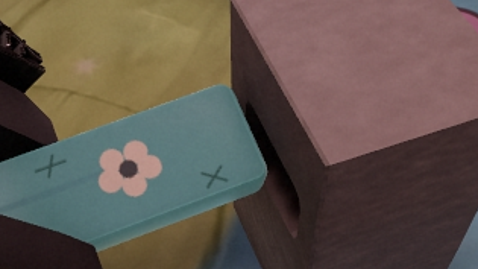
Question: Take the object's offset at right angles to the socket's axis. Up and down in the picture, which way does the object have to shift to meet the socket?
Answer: Down
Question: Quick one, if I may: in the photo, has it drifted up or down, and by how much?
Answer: Up, 8.1 mm
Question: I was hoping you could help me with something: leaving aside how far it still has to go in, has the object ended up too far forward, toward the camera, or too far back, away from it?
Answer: back
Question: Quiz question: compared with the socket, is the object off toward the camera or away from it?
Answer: Away from it
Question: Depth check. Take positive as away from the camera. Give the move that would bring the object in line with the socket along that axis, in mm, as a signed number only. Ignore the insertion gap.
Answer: -2.6
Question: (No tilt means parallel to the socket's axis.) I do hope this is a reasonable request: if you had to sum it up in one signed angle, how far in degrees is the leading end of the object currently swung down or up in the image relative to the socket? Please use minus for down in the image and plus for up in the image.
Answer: +3°
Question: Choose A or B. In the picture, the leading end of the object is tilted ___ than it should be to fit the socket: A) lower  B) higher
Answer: B
